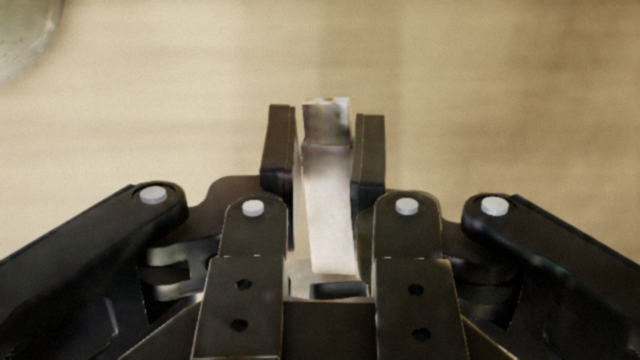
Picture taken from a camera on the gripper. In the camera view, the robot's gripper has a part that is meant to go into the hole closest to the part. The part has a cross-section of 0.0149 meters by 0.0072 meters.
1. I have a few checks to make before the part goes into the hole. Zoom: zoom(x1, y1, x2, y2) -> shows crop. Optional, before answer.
zoom(220, 110, 470, 360)
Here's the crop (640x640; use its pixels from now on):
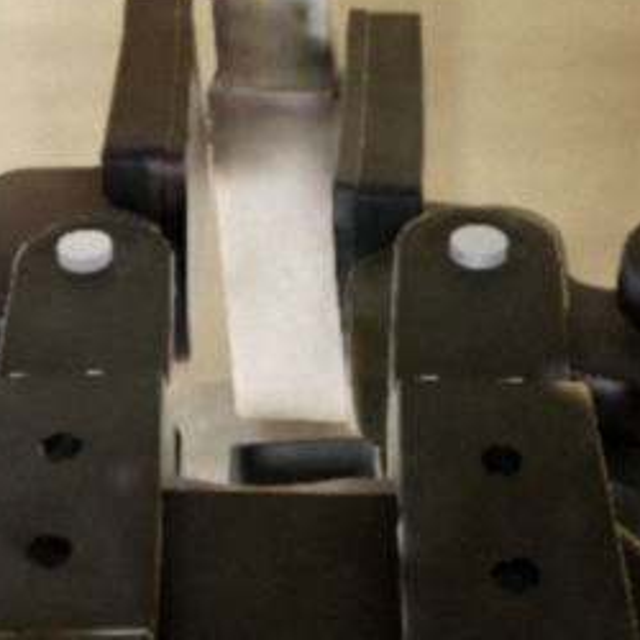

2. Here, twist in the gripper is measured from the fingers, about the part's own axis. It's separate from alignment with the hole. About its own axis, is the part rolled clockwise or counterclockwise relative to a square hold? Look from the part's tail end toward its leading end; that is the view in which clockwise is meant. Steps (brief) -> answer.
Across its leading end, its midline runs from [240, 406] to [368, 412]
Square in the fingers, that would run from [239, 412] to [368, 406]
So it's rolled about 8° clockwise
=> clockwise

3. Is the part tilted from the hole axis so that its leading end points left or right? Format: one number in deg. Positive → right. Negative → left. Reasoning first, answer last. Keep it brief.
Leading end at [303, 409]
30 mm back along its center line: [287, 181]
If it were straight, that would be at [281, 187]
The difference has a component of 6.9 px right
At about 9.48 px/mm, that's 6.9 / 9.48 = 0.7 mm
Its tail end leans asin(0.7 / 30) = 1° that way, so its leading end points left
=> -1

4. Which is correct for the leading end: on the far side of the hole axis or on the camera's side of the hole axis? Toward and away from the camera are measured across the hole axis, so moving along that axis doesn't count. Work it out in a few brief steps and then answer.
Leading end at [303, 409], hole at [308, 467]
Gap along the axis ≈ 3.3 mm
Pushed straight in, it lands at [305, 431]
Its miss has a component of 35.8 px away from the camera
Scale that way ≈ 5.76 px/mm
Offset = 35.8 / 5.76 = 6.2 mm
=> far side

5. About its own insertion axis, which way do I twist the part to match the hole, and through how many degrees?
Counterclockwise, through 8 degrees.

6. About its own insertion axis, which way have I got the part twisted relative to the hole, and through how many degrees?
Clockwise, through 8 degrees.

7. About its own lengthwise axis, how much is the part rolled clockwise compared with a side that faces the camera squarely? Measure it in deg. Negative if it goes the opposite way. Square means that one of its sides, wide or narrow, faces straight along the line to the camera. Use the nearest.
11

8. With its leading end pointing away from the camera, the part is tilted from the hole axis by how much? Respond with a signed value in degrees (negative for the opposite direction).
-2

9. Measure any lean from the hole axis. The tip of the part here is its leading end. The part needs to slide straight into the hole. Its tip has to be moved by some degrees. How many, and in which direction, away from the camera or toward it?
2 degrees, away from the camera.
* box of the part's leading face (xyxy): [237, 387, 370, 431]
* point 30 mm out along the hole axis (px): [286, 245]
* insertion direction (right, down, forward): [0.09, 0.85, 0.51]
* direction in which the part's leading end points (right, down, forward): [0.07, 0.87, 0.49]
